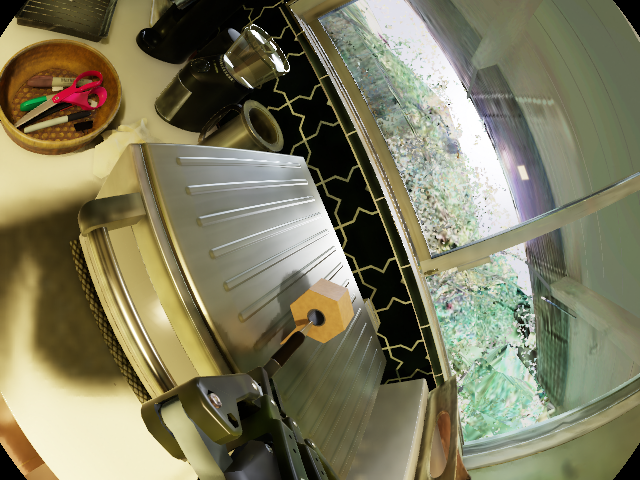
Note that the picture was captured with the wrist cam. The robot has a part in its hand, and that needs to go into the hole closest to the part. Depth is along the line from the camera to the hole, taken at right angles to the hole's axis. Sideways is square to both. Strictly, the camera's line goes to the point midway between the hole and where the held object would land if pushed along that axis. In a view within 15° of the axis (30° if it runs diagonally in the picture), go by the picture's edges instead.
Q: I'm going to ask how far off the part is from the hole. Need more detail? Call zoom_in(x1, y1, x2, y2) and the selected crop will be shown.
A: zoom_in(270, 270, 370, 370)
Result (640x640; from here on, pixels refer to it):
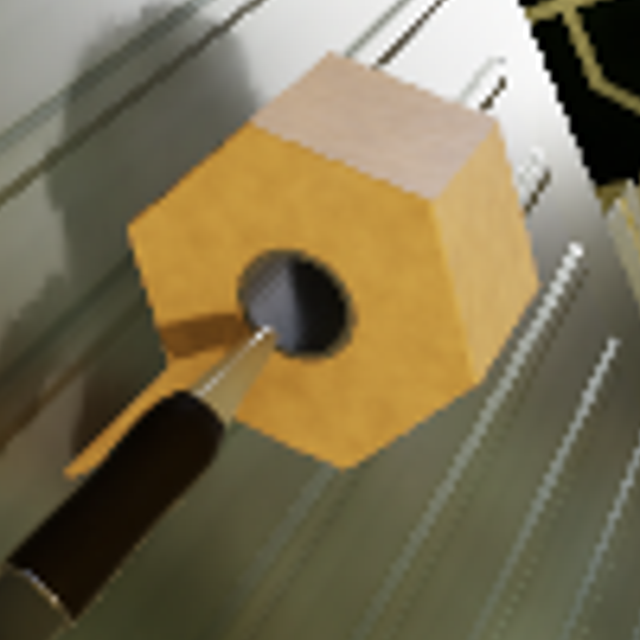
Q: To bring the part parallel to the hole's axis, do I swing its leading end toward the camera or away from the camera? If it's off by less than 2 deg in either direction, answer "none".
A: Away
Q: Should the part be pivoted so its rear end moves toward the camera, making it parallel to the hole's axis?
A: Yes
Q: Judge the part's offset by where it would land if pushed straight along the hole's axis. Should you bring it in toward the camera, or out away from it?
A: In toward the camera
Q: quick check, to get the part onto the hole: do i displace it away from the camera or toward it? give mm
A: toward the camera, 2.8 mm
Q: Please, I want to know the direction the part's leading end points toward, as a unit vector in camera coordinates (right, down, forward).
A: [0.54, -0.45, 0.71]
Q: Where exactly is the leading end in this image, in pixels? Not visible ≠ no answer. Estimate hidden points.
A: [270, 333]
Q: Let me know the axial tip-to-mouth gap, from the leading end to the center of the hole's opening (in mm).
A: 4.2 mm
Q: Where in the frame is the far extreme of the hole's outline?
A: [267, 338]
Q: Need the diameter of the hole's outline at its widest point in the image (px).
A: 110 px
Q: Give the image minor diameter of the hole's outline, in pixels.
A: 87 px
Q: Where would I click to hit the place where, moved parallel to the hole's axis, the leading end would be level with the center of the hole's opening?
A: [283, 318]
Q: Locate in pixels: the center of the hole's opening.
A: [295, 305]
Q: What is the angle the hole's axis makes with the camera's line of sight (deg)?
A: 37 deg
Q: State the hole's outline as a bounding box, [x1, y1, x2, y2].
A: [245, 257, 347, 353]
